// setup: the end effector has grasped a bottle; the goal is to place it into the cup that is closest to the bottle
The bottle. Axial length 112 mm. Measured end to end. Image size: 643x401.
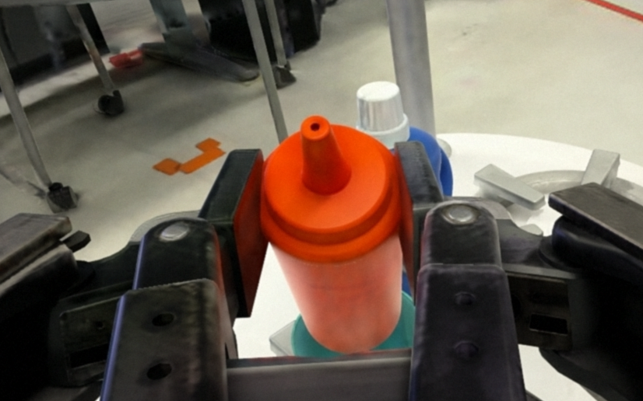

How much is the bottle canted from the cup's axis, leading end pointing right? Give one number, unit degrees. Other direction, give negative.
0
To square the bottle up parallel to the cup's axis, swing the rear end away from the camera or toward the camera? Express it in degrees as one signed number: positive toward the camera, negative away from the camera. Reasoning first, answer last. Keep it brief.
If it were straight, the bottle would be seen about 45° from end-on
It's seen about 18° from end-on
Its rear end leans 45 - 18 = 27° toward the camera, so its leading end points away from the camera
Answer: -27
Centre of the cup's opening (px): (357, 327)
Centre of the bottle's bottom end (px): (352, 305)
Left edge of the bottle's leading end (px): (303, 316)
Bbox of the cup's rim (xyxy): [294, 283, 420, 379]
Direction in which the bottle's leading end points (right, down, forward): [-0.01, 0.44, 0.90]
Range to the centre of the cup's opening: 22.4 cm
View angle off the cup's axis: 43°
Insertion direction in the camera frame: [0.10, 0.79, 0.61]
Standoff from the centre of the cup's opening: 11.2 mm
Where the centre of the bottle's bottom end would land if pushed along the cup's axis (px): (356, 326)
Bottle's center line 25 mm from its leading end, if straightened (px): (340, 252)
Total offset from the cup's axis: 0.5 mm
